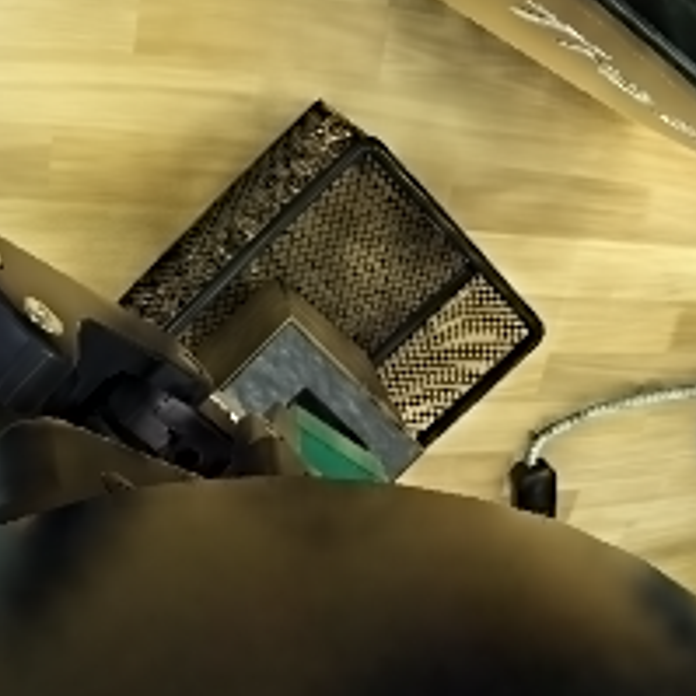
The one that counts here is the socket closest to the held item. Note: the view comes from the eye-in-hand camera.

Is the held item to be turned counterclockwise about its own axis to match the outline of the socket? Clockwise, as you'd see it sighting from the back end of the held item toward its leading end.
No

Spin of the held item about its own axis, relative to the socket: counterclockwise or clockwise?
Counterclockwise

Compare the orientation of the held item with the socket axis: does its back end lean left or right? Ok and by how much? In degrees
Unclear from this view: somewhere between 6° left and 38° right. A closer look or another angle would help.

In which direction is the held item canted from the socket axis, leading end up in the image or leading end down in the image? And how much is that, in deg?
Unclear from this view: probably between 17° up and 28° down. I'd look again from closer, or from another side.

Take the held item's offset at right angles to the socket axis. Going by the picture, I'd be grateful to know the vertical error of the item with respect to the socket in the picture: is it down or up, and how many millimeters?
Up, 3.9 mm

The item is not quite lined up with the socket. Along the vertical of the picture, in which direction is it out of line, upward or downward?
Upward

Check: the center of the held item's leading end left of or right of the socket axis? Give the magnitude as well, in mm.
Right, 0.2 mm

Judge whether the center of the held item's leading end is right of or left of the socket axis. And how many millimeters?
Right, 0.2 mm
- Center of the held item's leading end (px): (307, 473)
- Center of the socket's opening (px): (306, 449)
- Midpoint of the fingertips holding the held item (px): (303, 493)
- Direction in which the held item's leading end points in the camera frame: [-0.02, 0.02, 1.00]
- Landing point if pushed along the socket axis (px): (306, 436)
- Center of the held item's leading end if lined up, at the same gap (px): (307, 488)
